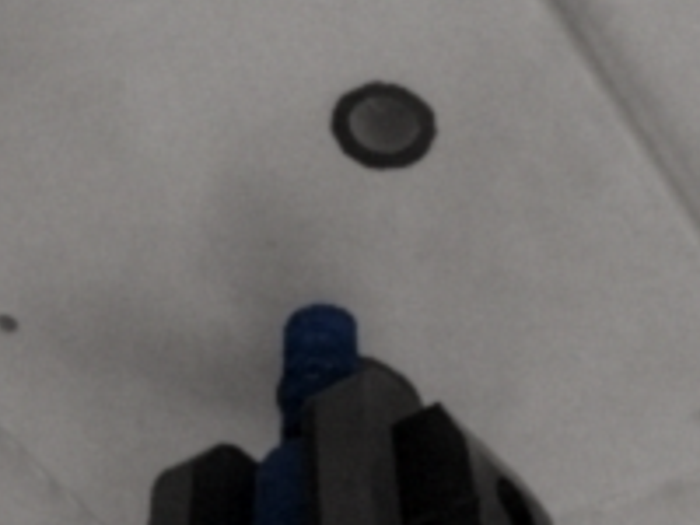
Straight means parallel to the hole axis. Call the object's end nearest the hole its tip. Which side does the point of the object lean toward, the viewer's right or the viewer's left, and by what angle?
The viewer's left, 11°

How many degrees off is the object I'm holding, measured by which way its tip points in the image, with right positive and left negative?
-11°

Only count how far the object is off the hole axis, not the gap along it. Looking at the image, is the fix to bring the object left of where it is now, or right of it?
The fix is to bring it right.

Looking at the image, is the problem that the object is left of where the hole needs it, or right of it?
It's left of it.

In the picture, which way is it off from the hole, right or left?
left

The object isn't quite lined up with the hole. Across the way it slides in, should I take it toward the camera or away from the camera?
toward
